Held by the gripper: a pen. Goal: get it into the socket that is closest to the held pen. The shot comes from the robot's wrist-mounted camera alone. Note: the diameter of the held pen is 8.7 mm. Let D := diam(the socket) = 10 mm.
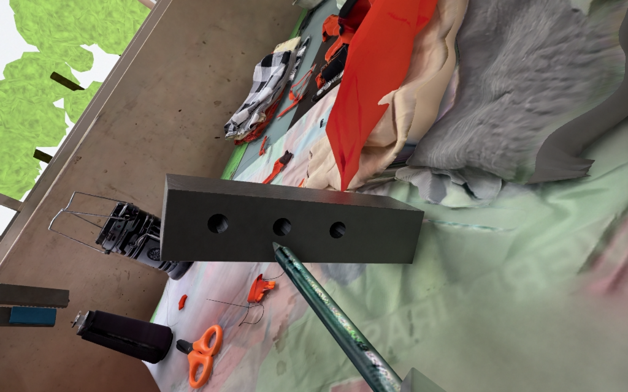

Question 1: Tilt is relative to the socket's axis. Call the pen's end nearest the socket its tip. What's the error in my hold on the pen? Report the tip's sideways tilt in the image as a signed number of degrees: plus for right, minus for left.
-4°

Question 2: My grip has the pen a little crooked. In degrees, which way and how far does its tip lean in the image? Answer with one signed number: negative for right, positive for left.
4°

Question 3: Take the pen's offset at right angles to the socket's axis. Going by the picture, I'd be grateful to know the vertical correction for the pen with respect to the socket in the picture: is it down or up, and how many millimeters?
Up, 7.5 mm

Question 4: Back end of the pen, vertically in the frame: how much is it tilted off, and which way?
6°, down

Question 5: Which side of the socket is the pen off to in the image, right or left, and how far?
Left, 5.2 mm

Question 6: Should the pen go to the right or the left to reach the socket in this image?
The right
